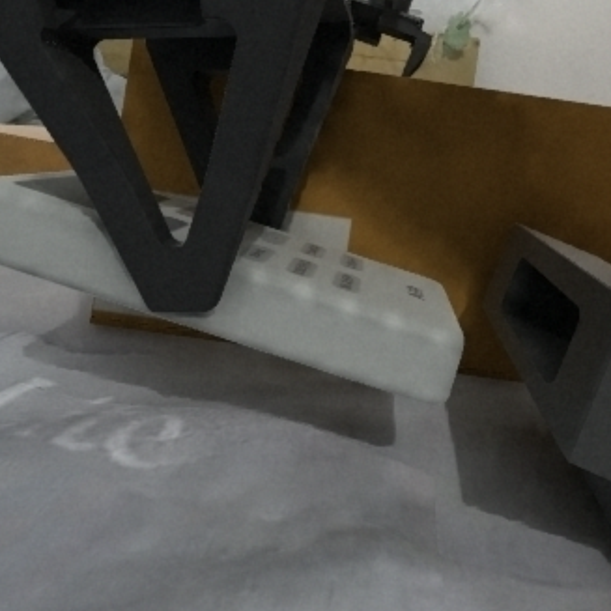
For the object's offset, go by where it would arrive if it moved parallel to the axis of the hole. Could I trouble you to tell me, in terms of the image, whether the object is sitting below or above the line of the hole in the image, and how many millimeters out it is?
Below, 15 mm
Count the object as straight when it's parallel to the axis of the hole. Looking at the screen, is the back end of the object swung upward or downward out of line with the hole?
downward
